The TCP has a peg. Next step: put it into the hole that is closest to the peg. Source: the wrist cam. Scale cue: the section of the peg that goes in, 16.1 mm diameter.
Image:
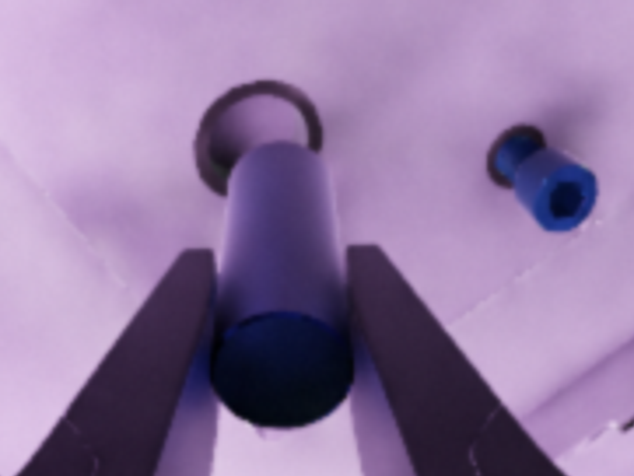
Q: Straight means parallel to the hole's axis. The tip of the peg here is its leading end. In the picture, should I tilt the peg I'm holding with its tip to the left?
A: Yes

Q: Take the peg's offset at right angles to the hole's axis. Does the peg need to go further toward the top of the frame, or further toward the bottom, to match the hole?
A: Further toward the top

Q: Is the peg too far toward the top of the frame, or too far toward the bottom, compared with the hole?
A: Too far toward the bottom
